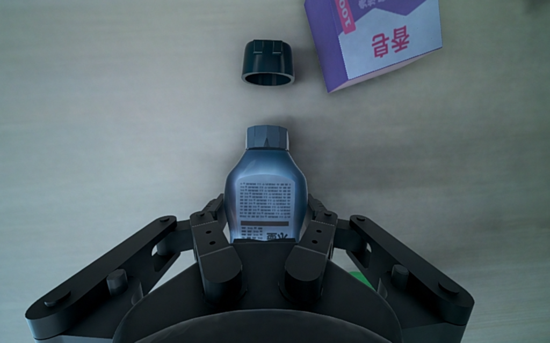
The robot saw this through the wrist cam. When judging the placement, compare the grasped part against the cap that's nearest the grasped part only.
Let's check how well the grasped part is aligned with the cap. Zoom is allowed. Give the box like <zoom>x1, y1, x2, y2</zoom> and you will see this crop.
<zoom>130, 0, 420, 290</zoom>
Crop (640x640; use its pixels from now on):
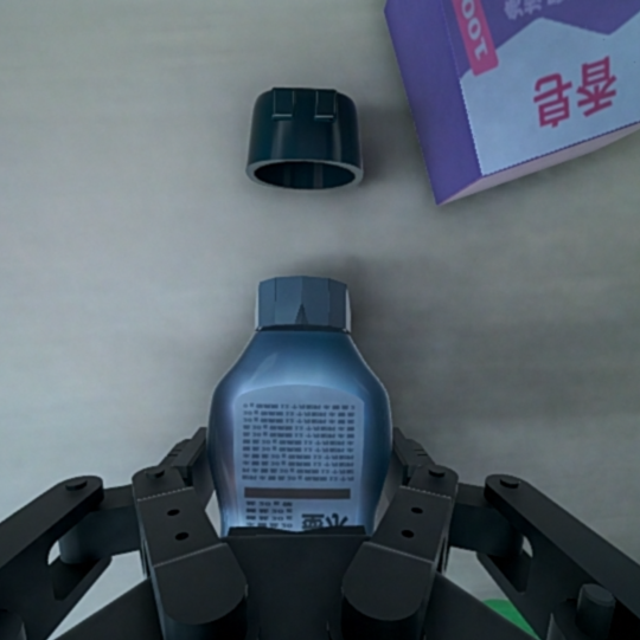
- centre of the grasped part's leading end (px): (303, 289)
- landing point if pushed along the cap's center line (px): (304, 179)
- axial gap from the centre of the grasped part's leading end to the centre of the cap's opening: 0.0374 m
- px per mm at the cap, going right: 2.9
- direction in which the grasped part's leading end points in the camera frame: [0.02, -1.00, 0.02]
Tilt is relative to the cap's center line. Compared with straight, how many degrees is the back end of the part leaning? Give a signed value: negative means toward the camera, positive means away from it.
-15°
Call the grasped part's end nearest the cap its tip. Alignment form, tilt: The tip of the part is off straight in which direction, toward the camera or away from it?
The tip is off straight by 15° away from the camera.
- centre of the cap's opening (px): (305, 176)
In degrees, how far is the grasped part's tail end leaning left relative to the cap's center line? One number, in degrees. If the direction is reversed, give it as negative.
1
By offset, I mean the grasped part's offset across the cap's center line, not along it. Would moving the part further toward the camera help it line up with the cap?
Yes
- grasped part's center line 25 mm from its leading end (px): (302, 355)
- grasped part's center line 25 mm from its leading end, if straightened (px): (302, 354)
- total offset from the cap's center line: 0.0026 m
